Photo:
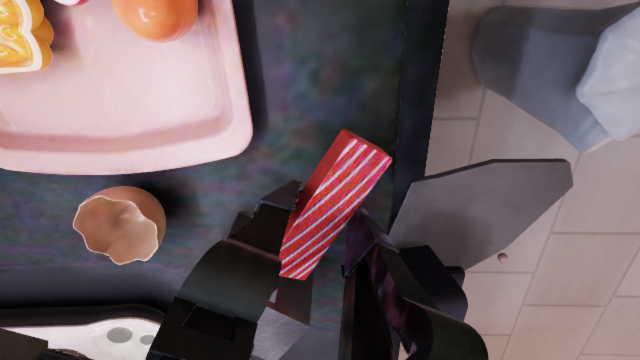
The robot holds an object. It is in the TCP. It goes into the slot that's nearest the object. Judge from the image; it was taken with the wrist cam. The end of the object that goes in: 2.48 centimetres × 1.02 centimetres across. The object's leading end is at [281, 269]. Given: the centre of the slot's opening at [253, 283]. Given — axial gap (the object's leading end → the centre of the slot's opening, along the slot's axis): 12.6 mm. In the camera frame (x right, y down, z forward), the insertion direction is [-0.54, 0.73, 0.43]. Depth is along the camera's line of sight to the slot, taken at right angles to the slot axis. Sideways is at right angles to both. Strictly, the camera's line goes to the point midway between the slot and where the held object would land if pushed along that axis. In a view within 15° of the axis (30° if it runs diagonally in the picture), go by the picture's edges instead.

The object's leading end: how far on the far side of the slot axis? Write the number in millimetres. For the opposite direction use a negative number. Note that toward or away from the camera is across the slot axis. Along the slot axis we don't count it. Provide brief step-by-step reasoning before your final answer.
Leading end at [281, 269], slot at [253, 283]
Gap along the axis ≈ 12.6 mm
Pushed straight in, it lands at [269, 284]
Its miss has a component of 8.9 px away from the camera
Scale that way ≈ 1.5 px/mm
Offset = 8.9 / 1.5 = 5.9 mm
So: 5.9
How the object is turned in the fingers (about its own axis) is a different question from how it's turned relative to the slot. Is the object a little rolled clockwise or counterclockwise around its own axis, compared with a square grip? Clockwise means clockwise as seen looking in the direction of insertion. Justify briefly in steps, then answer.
Across its leading end, its midline runs from [259, 265] to [301, 273]
Square in the fingers, that would run from [258, 259] to [303, 279]
So it's rolled about 19° counterclockwise
So: counterclockwise
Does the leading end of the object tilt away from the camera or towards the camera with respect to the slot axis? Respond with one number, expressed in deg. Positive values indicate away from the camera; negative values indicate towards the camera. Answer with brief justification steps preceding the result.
If it were straight, the object would be seen about 49° from end-on
It's seen about 57° from end-on
Its rear end leans 57 - 49 = 8° away from the camera, so its leading end points towards the camera
So: -8
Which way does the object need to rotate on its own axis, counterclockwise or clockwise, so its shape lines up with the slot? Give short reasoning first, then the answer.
Across its leading end, its midline runs from [259, 265] to [301, 273]
Matched to the slot, that would run from [258, 258] to [303, 280]
So it's rolled about 22° counterclockwise
So: clockwise
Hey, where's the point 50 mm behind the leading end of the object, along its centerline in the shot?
[337, 188]
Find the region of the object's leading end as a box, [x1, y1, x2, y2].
[257, 257, 304, 281]
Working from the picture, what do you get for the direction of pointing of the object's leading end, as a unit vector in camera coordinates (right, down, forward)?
[-0.53, 0.80, 0.29]
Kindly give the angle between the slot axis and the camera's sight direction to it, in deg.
45 degrees
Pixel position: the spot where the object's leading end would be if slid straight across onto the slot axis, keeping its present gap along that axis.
[265, 267]
